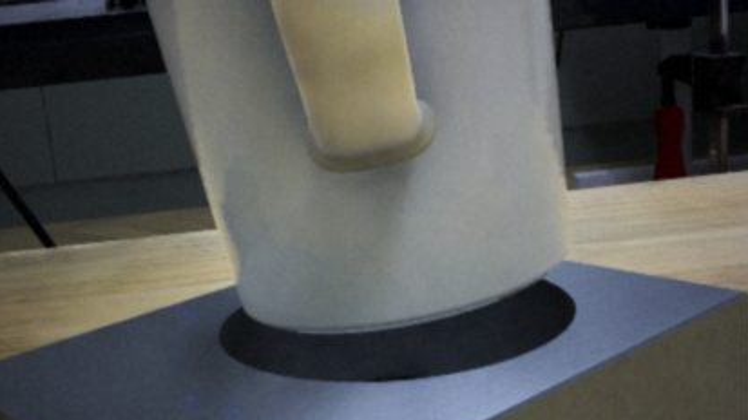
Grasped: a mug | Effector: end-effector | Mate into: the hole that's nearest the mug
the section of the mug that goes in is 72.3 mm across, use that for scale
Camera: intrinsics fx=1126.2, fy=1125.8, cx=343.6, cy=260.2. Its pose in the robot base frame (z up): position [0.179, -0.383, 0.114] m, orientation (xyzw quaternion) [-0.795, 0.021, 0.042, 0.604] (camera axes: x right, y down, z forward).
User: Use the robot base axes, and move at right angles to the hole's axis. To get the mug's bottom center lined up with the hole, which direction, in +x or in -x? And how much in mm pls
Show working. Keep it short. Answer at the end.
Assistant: Move right ≈ -2.9 mm, along [1.00, -0.01, 0.00]
Move away from the camera ≈ -3.5 mm, along [0.01, 1.00, 0.00]
x: -2.9 × 1.0 + -3.5 × 0.01 = -2.9 mm
=> 2.9 mm -x
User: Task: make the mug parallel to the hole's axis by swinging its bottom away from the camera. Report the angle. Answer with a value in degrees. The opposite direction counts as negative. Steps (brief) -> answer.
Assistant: If it were straight, the mug would be seen about 73° from end-on
It's seen about 74° from end-on
Its top leans 74 - 73 = 1° away from the camera, so its bottom points toward the camera
=> 1
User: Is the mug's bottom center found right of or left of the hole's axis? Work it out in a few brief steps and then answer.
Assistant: Bottom at (406, 276), hole at (395, 314)
Gap along the axis ≈ 6.9 mm
Pushed straight in, it lands at (408, 308)
Its miss has a component of 14.0 px right
Scale that way ≈ 4.83 px/mm
Offset = 14.0 / 4.83 = 2.9 mm
=> right
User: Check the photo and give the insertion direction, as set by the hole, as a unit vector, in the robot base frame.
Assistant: [0.00, 0.00, -1.00]
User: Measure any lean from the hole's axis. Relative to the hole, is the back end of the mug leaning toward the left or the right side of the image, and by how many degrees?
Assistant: Toward the left side, 6 degrees
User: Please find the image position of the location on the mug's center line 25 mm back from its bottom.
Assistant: (382, 159)
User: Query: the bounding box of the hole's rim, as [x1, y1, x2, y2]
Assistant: [219, 264, 574, 382]
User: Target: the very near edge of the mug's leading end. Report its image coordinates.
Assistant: (411, 328)
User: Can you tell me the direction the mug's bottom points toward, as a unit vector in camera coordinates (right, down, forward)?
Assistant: [0.20, 0.95, 0.25]
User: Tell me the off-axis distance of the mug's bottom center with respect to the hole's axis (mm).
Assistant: 4.6
